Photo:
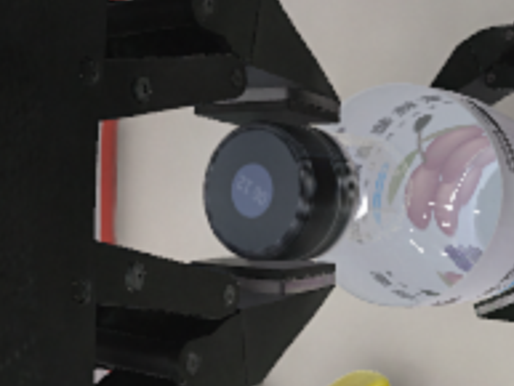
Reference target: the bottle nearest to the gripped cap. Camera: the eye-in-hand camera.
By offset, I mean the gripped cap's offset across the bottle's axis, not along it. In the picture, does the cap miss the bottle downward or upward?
It misses downward in the picture.
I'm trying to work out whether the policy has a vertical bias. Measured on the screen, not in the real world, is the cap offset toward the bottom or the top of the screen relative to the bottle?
Bottom
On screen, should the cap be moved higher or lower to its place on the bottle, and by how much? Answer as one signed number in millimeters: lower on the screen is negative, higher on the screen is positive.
+2.9 mm
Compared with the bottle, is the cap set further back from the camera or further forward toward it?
Further back
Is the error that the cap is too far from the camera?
Yes
